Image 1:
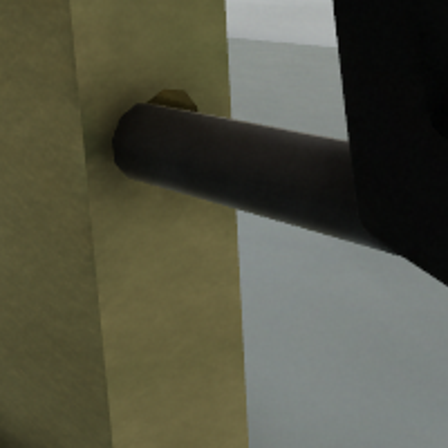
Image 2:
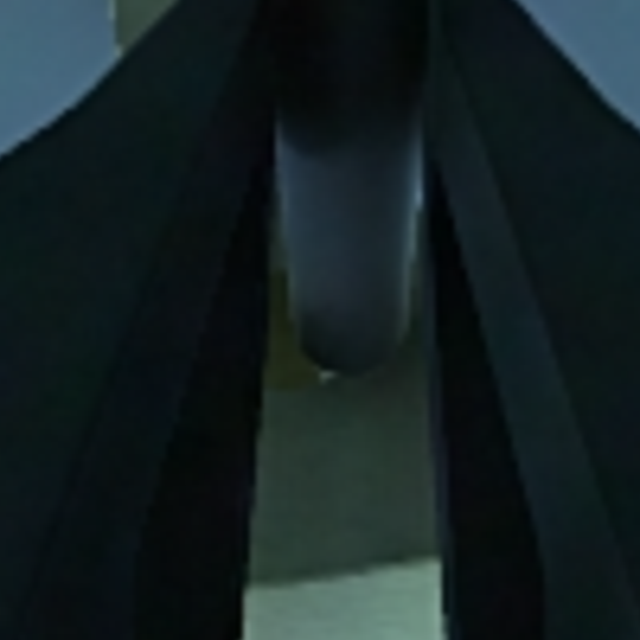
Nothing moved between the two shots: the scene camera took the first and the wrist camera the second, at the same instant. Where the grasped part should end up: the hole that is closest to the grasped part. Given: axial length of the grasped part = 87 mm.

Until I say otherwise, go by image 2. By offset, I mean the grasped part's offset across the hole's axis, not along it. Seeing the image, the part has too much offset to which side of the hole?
The right
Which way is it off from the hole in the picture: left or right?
Right
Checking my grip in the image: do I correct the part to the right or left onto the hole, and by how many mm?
Left, 6 mm
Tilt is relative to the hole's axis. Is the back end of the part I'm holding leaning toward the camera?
Yes.
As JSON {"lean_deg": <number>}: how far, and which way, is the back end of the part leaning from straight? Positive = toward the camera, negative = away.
{"lean_deg": 4}
